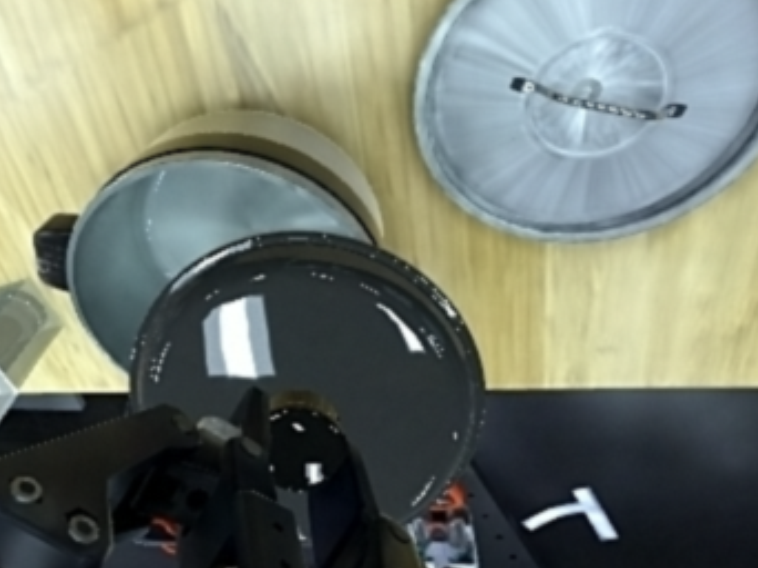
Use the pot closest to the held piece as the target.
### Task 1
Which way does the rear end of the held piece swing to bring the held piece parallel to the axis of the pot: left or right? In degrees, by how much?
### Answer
left, 1 deg
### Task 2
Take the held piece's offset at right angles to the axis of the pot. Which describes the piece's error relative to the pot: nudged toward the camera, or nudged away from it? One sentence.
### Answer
It's nudged away from the camera.
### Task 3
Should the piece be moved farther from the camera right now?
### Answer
No
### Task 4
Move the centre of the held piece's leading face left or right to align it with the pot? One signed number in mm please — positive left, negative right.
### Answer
35.5
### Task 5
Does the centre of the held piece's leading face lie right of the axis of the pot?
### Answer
yes
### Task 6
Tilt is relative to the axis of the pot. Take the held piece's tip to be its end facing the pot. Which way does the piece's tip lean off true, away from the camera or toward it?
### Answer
Away
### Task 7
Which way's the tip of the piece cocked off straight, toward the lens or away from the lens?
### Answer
Away
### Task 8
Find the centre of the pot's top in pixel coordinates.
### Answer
(220, 310)
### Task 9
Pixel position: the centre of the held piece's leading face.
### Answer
(300, 398)
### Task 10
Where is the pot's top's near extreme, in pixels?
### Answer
(249, 164)
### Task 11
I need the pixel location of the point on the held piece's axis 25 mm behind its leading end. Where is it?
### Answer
(297, 444)
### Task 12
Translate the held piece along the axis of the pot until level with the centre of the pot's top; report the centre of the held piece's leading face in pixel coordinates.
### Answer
(307, 354)
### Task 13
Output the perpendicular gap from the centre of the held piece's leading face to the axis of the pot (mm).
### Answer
36.7 mm
